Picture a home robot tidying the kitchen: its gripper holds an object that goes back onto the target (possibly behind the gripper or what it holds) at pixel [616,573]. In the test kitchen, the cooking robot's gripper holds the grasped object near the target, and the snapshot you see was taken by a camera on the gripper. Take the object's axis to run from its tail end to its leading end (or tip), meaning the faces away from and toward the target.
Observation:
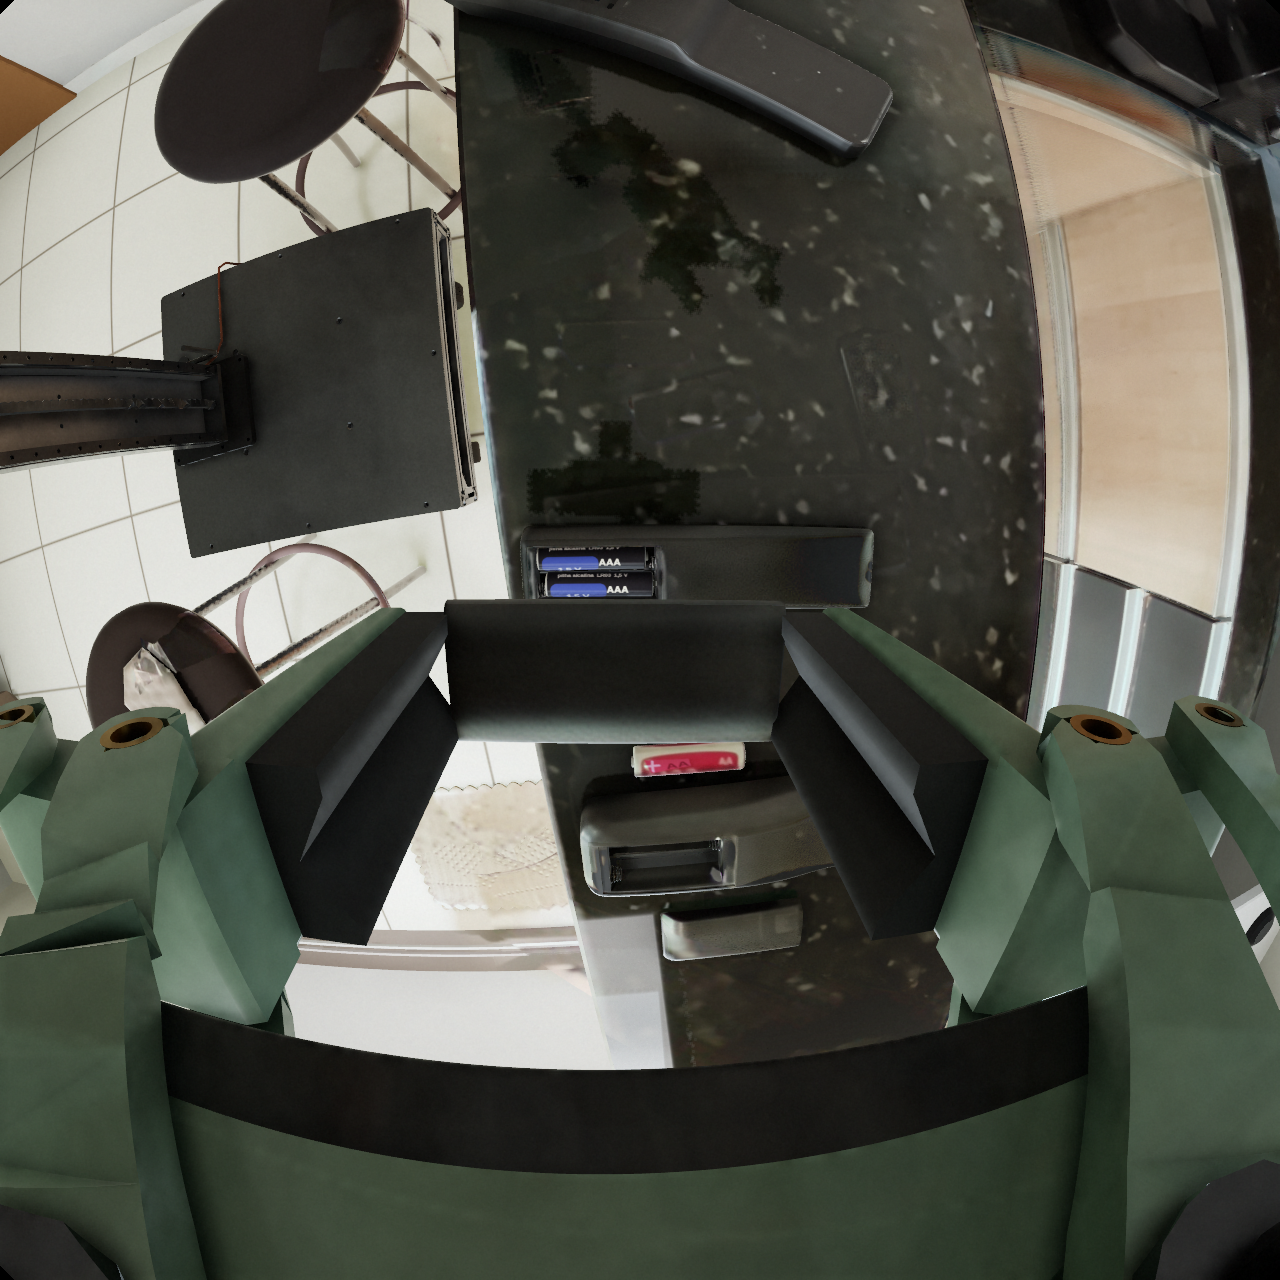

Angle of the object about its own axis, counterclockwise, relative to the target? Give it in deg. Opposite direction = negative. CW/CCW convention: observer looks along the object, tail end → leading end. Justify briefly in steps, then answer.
Across its leading end, its midline runs from [452, 671] to [776, 672]
Matched to the target, that would run from [453, 673] to [776, 669]
So it's rolled about 1° clockwise
Answer: -1

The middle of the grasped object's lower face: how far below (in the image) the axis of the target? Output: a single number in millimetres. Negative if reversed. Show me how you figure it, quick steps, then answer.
Leading end at [614, 672], target at [616, 573]
Gap along the axis ≈ 145.3 mm
Pushed straight on, it lands at [613, 536]
Its miss has a component of 37.2 px up in the image
Scale that way ≈ 2.52 px/mm
Offset = 37.2 / 2.52 = 14.8 mm
Answer: -14.8

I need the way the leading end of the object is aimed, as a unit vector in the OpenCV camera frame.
[-0.04, -0.30, 0.95]

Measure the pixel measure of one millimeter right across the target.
2.5

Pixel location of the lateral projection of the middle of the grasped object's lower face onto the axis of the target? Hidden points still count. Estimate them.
[621, 753]
